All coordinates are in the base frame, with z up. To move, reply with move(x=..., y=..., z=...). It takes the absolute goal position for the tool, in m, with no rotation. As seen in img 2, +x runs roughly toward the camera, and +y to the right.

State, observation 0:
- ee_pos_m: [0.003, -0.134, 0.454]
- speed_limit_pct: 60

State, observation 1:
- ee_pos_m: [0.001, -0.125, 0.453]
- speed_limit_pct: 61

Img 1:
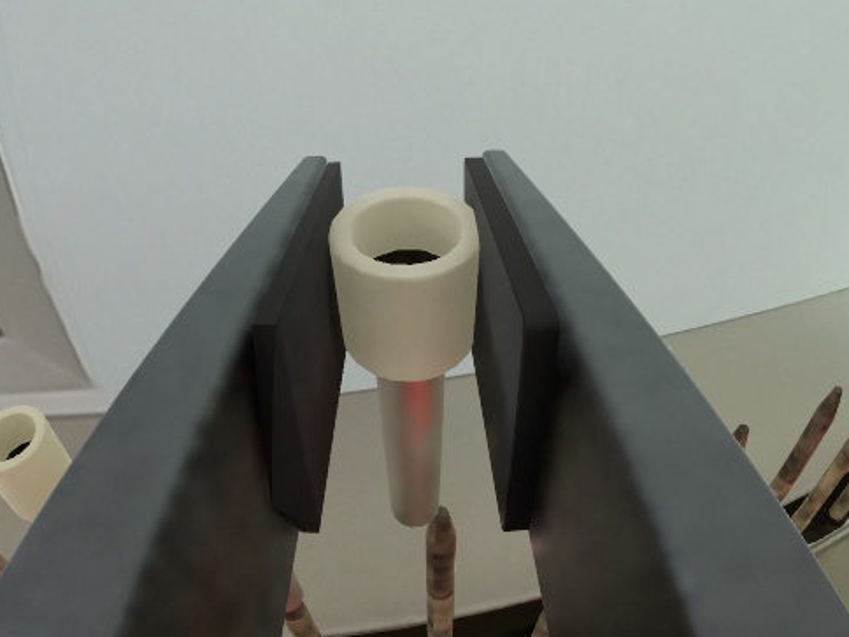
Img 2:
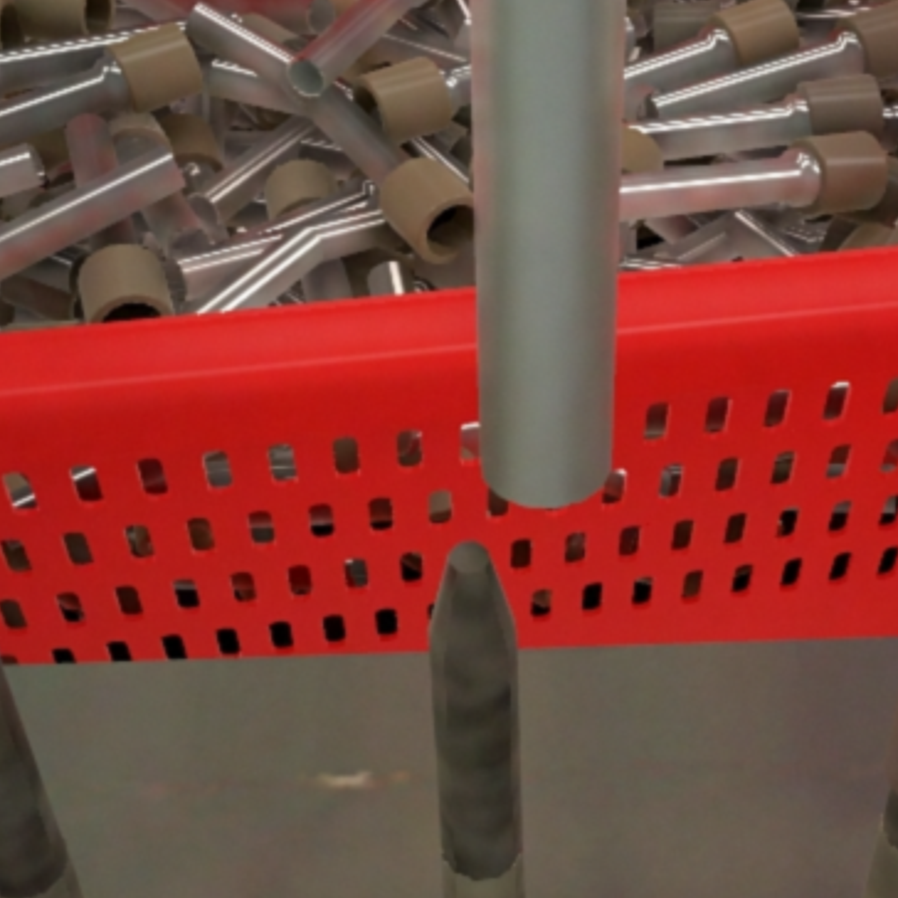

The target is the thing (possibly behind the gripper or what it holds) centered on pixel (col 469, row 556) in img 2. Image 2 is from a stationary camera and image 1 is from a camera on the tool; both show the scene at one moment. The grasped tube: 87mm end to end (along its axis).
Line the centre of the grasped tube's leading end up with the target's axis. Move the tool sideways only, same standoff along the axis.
move(x=0.003, y=-0.133, z=0.453)
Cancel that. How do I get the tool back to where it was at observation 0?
move(x=0.003, y=-0.134, z=0.454)
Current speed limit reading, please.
61%
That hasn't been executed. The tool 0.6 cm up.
move(x=0.001, y=-0.125, z=0.459)
